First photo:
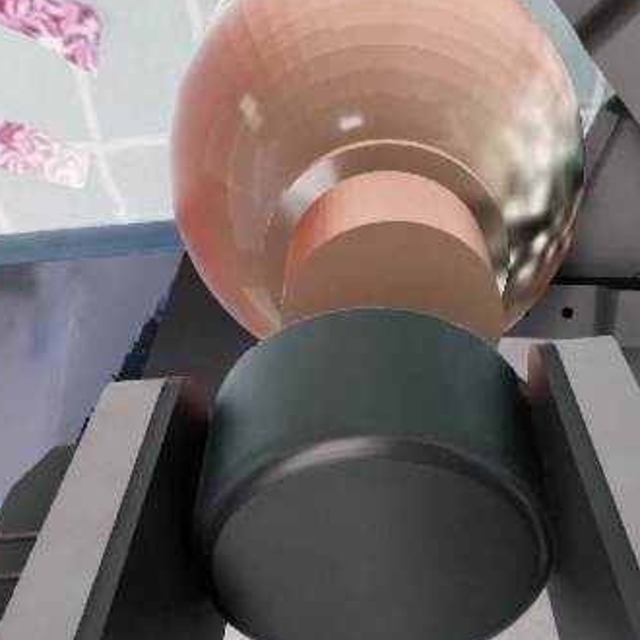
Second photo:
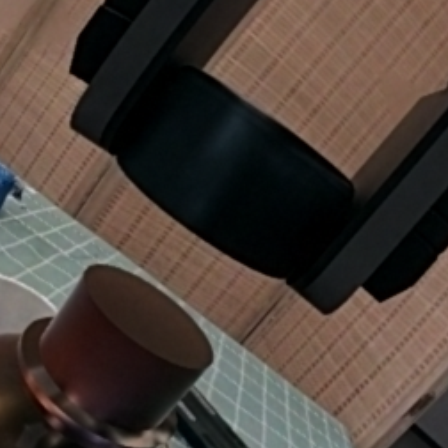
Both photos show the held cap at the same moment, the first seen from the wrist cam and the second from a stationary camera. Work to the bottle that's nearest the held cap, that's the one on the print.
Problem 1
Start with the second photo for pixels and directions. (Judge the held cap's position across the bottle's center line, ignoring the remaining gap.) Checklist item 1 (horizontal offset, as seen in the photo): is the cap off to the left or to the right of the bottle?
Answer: Left
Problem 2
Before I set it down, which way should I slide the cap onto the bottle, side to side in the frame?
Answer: Right
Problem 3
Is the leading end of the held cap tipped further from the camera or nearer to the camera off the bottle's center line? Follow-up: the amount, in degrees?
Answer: Further, 3°
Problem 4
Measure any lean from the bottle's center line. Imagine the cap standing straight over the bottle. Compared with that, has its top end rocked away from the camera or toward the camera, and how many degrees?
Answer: Toward the camera, 3 degrees.
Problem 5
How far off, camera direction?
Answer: 1.6 mm too close to the camera.
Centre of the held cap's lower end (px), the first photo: x=373, y=441
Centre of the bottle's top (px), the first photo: x=393, y=326
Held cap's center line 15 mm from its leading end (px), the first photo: x=375, y=562
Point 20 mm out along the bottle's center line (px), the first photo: x=404, y=437
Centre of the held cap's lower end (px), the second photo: x=205, y=212
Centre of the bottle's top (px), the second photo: x=151, y=313
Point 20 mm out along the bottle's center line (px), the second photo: x=230, y=213
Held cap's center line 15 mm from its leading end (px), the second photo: x=268, y=130
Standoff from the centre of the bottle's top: 18.1 mm
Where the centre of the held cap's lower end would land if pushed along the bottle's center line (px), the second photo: x=134, y=304
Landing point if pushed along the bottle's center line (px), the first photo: x=368, y=341
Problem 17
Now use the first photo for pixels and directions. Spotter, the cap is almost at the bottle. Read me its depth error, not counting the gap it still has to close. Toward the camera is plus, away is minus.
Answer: -1.7 mm
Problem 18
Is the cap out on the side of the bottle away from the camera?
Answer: Yes
